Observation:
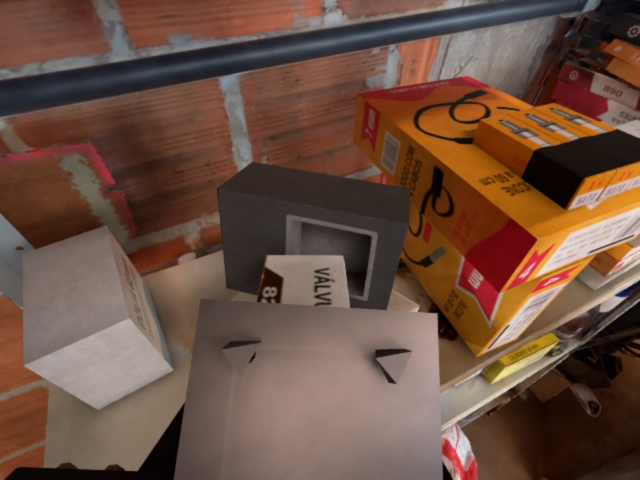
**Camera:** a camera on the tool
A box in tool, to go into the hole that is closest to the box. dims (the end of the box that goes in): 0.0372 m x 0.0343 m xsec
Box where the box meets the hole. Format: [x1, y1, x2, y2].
[220, 190, 400, 370]
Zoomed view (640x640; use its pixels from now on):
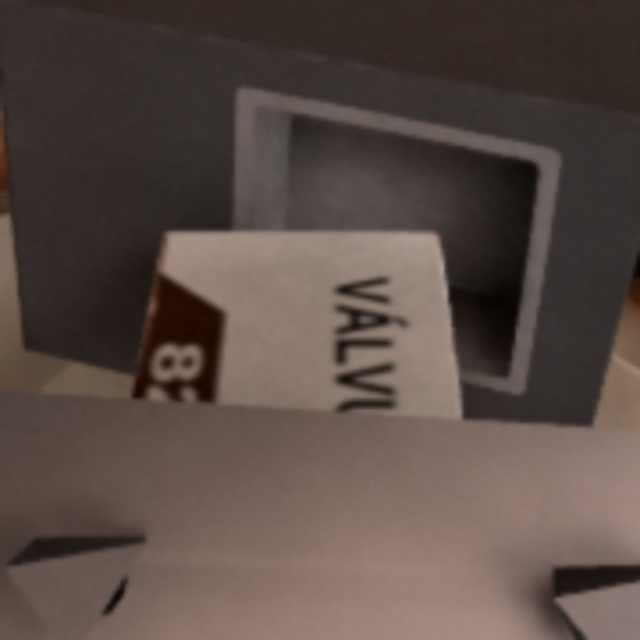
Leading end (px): (310, 332)
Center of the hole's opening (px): (387, 248)
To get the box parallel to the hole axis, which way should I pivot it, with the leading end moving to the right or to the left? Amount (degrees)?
Right, 14°
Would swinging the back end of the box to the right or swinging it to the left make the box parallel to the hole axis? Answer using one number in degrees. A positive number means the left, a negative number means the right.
14
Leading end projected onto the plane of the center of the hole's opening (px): (339, 265)
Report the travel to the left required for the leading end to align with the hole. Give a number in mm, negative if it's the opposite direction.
-5
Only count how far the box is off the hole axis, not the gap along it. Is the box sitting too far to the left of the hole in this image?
Yes
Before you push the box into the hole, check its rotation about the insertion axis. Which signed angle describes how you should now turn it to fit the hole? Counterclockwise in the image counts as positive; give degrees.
-5°
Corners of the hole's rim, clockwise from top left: (254, 104), (551, 162), (507, 379), (246, 320)
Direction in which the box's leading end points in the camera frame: [-0.01, -0.53, 0.85]
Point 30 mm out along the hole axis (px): (333, 383)
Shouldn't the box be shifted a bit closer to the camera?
Yes
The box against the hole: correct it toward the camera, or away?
toward the camera
